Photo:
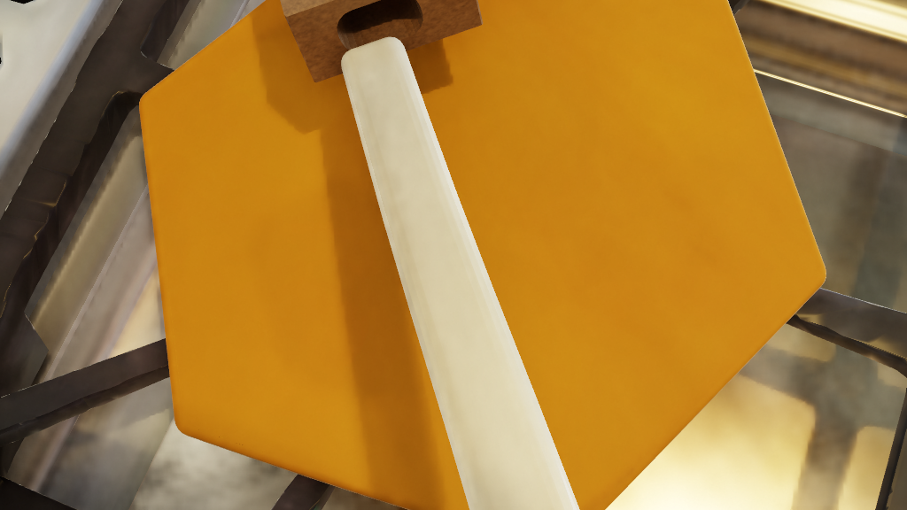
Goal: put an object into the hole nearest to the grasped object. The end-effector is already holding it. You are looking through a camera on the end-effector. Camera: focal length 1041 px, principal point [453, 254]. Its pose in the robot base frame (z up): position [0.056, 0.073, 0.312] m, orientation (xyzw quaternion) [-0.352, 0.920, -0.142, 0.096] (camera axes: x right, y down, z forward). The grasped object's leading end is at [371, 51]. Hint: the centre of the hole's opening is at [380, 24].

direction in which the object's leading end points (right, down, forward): [-0.23, -0.68, 0.69]
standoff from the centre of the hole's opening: 5 mm
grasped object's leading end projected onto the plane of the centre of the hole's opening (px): [365, 36]
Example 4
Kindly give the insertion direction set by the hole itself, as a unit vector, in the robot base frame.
[0.84, -0.48, -0.24]
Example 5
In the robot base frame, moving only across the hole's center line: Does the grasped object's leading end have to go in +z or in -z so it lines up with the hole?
+z
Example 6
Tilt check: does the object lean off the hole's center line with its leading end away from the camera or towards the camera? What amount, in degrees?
away, 10°
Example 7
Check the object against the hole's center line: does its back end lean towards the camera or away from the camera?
towards
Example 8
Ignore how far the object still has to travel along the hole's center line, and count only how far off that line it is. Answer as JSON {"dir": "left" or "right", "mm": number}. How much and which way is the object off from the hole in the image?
{"dir": "left", "mm": 4}
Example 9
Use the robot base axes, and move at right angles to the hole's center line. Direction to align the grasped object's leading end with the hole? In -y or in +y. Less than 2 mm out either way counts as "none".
-y
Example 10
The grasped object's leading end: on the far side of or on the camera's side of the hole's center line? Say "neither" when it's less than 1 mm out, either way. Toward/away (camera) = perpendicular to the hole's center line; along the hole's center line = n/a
far side
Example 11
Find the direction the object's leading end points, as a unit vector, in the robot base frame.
[0.79, -0.46, -0.41]
